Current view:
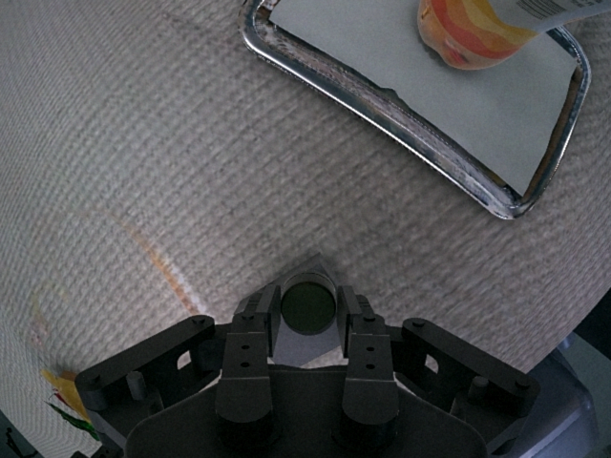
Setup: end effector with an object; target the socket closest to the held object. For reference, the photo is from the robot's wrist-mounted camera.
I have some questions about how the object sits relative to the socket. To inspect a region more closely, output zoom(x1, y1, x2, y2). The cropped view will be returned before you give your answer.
zoom(220, 170, 400, 350)
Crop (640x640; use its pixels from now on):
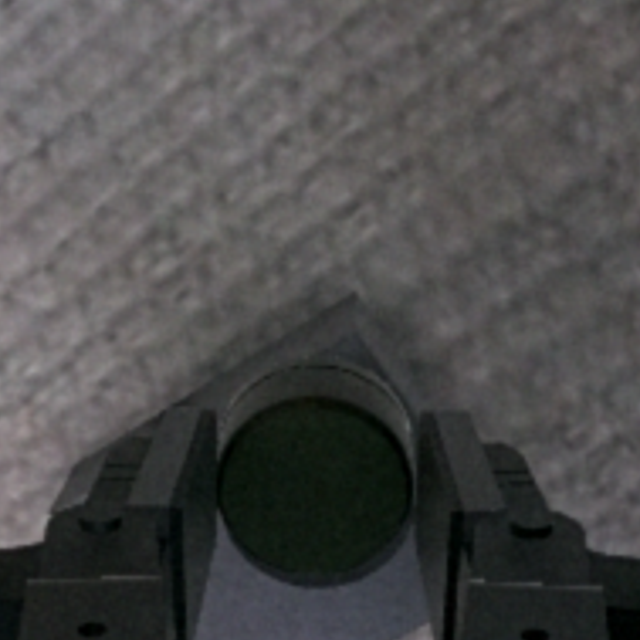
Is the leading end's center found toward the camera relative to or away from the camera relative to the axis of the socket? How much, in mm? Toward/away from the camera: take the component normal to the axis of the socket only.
toward, 19.6 mm
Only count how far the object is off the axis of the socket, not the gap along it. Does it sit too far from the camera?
No.
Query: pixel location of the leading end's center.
x=315, y=445
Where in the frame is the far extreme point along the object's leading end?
x=311, y=529
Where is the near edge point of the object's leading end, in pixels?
x=320, y=355
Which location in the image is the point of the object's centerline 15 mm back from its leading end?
x=314, y=484
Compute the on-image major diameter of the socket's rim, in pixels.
194 px
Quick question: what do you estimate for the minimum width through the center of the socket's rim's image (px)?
169 px
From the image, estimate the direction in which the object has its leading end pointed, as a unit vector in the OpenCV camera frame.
[0.02, -0.20, 0.98]
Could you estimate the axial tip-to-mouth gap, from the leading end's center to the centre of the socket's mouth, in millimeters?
15.8 mm
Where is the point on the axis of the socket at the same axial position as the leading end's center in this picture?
x=315, y=548
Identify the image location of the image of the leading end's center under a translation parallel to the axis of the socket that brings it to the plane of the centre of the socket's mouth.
x=317, y=409
